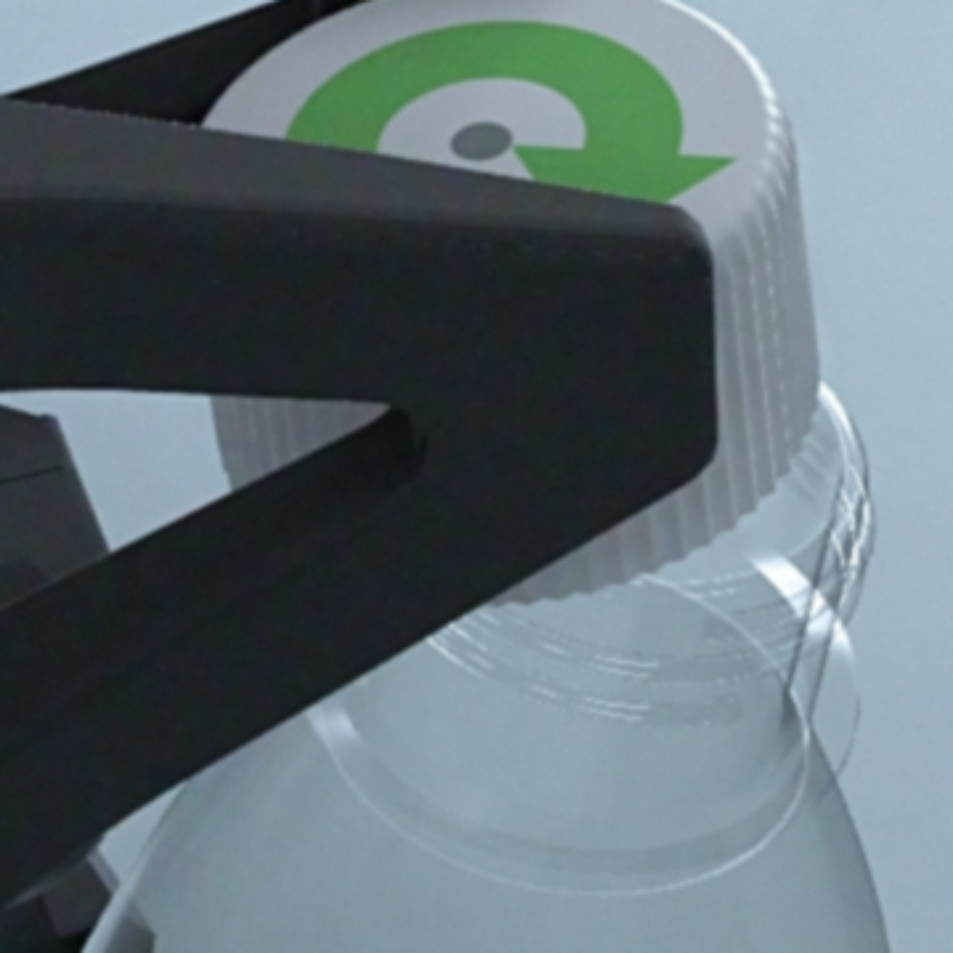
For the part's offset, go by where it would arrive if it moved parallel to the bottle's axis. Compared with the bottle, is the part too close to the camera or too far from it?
Too close
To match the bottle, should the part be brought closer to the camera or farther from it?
Farther
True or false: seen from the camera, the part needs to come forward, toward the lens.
False
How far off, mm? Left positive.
5.9 mm
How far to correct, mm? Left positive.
-5.9 mm
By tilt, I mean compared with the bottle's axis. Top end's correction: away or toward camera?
away
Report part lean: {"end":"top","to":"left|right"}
{"end":"top","to":"left"}
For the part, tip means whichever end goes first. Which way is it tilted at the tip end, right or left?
right
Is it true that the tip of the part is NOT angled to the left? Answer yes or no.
yes
